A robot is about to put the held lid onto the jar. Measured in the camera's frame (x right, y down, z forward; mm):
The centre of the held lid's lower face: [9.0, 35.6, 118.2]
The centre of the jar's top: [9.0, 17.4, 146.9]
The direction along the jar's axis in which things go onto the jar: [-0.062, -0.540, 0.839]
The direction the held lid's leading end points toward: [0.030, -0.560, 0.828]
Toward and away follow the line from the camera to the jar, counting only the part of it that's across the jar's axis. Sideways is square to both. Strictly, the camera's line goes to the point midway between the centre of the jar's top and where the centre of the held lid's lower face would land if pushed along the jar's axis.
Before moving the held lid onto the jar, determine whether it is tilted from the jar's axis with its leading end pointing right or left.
Right

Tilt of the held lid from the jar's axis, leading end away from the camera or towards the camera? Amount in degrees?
0°

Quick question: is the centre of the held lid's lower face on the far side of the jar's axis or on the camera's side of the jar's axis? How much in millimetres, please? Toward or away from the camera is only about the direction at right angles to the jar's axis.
0.6 mm to the camera's side

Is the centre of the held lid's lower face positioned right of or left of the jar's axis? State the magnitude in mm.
2.0 mm left
